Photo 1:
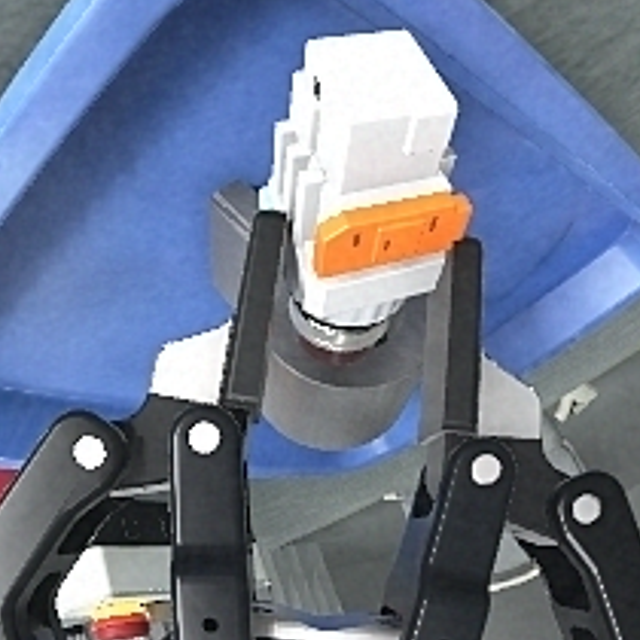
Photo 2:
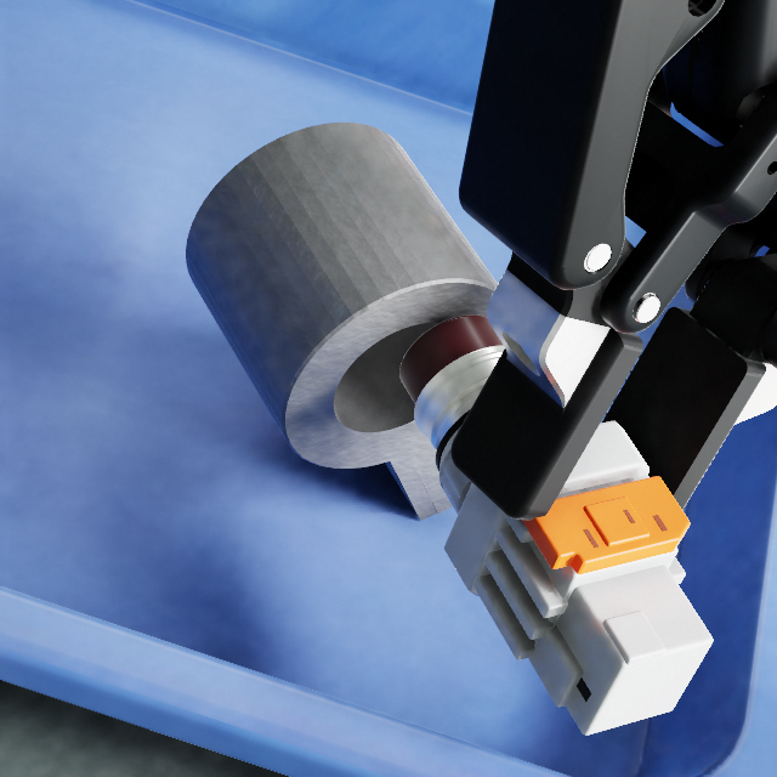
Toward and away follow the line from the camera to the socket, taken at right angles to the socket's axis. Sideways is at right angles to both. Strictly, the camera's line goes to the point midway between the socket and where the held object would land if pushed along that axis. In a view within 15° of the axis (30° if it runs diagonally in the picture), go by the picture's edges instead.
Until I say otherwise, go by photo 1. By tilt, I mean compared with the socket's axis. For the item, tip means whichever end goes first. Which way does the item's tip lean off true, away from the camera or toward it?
Toward

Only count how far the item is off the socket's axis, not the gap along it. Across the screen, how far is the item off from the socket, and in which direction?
1.7 mm to the left

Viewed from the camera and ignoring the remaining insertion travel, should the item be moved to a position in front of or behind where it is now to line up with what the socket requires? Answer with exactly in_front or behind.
behind

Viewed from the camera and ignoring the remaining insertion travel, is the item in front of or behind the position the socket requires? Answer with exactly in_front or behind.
in_front

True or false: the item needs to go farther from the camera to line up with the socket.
True
